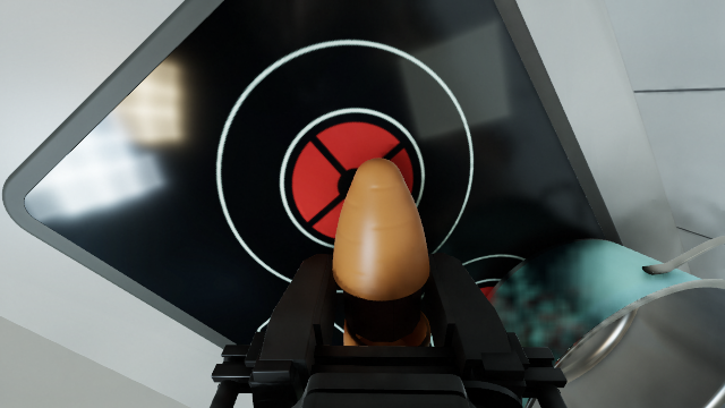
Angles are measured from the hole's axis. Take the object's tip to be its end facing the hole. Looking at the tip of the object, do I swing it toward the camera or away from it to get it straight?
Toward

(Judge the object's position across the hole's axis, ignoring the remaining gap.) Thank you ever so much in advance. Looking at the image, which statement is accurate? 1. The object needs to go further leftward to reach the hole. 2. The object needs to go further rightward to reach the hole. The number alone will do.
2

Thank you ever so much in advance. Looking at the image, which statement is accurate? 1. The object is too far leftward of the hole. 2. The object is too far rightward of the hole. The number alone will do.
1

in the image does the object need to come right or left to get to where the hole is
right

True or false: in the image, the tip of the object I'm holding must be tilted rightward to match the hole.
False
